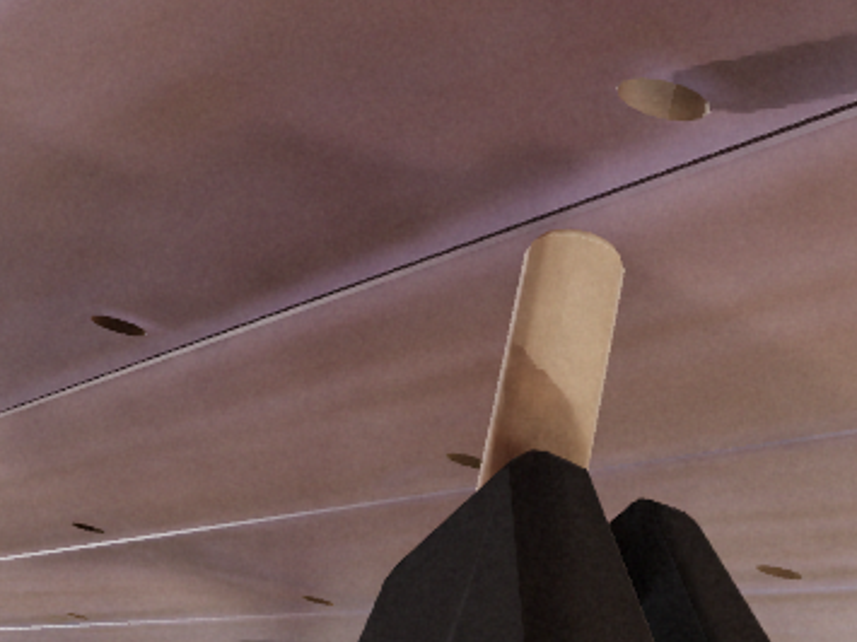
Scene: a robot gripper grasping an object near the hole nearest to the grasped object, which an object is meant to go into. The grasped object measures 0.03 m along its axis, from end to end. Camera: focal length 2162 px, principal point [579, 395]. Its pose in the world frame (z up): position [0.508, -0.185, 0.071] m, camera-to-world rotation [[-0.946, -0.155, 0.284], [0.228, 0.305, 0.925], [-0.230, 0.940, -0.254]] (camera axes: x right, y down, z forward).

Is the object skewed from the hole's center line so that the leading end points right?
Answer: no
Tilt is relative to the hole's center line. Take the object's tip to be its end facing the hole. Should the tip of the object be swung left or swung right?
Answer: It should be swung right.
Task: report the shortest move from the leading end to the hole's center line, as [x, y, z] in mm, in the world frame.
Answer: [-3.3, -1.4, 0.0]
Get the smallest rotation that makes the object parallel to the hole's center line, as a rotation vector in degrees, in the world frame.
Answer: [-10, 6, 0]
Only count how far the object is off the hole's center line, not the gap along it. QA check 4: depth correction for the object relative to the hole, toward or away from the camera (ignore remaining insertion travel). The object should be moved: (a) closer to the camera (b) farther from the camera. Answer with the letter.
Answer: a
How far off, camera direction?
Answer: 2.3 mm too far from the camera.
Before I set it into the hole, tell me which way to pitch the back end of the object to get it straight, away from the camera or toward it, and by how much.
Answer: Away from the camera by 11°
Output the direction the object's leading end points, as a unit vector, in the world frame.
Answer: [0.10, 0.17, -0.98]
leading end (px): [576, 250]
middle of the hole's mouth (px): [663, 99]
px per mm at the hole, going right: 17.6
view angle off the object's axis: 61°
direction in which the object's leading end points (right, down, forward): [0.17, -0.89, 0.43]
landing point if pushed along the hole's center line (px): [613, 103]
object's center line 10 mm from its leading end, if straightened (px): [535, 416]
